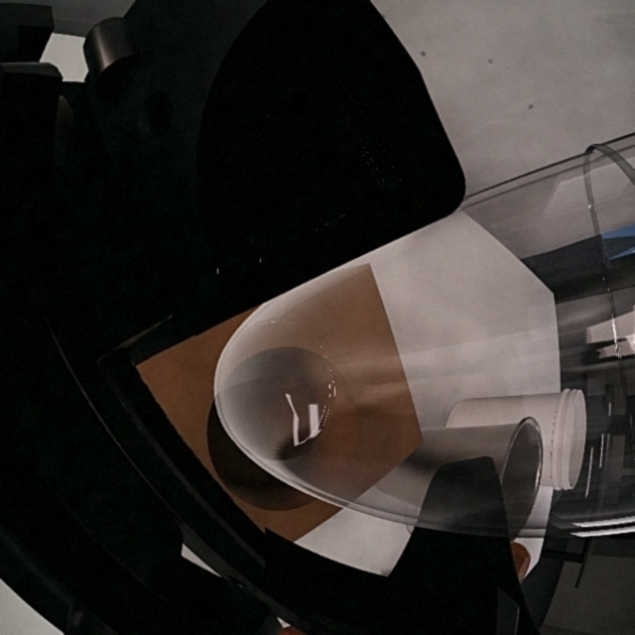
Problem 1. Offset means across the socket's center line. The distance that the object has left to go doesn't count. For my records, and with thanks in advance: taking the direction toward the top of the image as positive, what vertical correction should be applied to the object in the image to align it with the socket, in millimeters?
-18.2 mm
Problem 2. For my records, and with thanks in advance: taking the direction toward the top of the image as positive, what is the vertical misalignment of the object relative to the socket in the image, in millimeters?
+18.2 mm
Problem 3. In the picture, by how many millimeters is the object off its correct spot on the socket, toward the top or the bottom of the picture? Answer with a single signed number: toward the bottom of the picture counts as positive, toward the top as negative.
-18.2 mm
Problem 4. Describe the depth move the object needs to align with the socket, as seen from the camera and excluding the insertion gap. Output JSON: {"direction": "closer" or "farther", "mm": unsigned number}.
{"direction": "farther", "mm": 13.9}
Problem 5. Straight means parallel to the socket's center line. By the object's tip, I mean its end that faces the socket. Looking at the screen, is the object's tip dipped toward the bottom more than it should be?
Yes
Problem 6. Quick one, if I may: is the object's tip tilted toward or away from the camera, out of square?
Toward
